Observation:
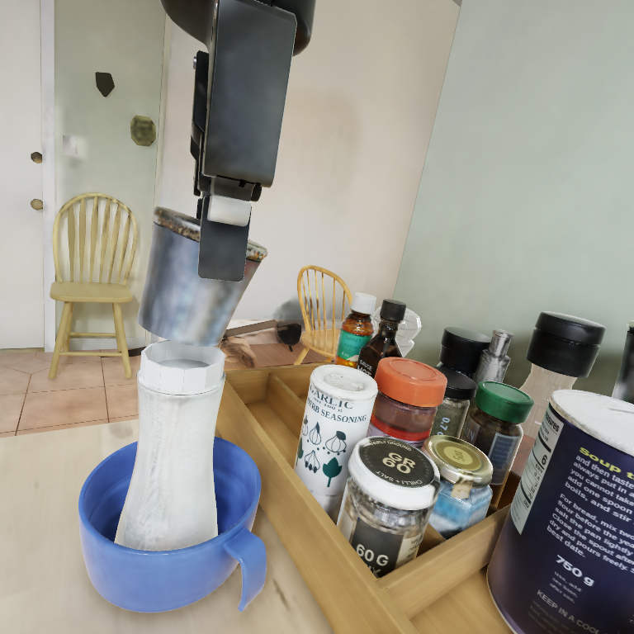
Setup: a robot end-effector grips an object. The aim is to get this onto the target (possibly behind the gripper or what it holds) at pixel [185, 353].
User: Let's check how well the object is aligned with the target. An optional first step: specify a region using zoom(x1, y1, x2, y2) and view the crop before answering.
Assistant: zoom(80, 240, 260, 420)
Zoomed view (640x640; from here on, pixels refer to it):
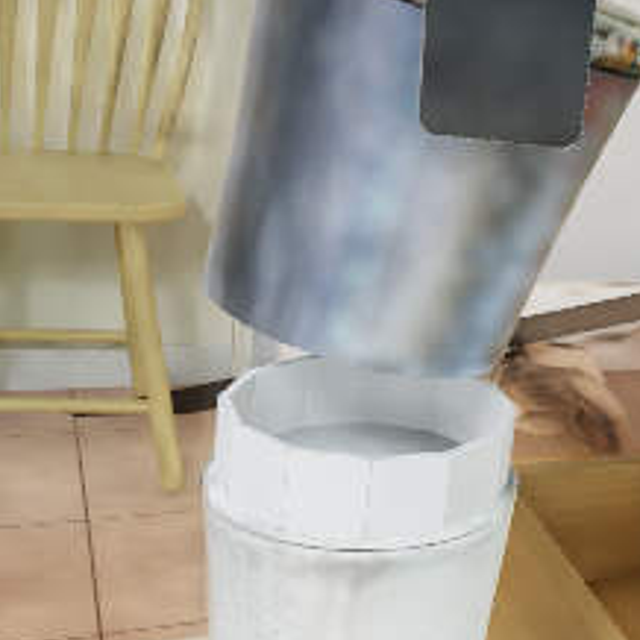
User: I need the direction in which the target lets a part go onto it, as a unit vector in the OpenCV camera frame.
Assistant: [-0.18, 0.95, 0.24]
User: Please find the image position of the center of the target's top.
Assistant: [373, 402]
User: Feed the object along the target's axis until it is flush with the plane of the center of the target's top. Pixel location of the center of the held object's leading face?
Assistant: [353, 367]
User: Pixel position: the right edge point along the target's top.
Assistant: [516, 408]
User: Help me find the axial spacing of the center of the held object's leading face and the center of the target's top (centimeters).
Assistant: 0.89 cm
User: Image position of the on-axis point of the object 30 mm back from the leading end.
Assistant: [415, 148]
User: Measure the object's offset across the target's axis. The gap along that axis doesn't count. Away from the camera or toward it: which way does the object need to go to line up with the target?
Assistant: toward
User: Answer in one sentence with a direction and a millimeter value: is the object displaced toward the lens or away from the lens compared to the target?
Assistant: It is displaced 14.7 mm away from the lens.
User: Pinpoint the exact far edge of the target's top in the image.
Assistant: [377, 353]
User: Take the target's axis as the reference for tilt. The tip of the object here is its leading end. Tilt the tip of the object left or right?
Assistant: Right
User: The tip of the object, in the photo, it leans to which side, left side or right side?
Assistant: left
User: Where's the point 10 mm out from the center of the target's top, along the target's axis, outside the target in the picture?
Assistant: [379, 342]
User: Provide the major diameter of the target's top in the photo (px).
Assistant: 297 px
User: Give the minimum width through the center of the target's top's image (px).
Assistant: 107 px
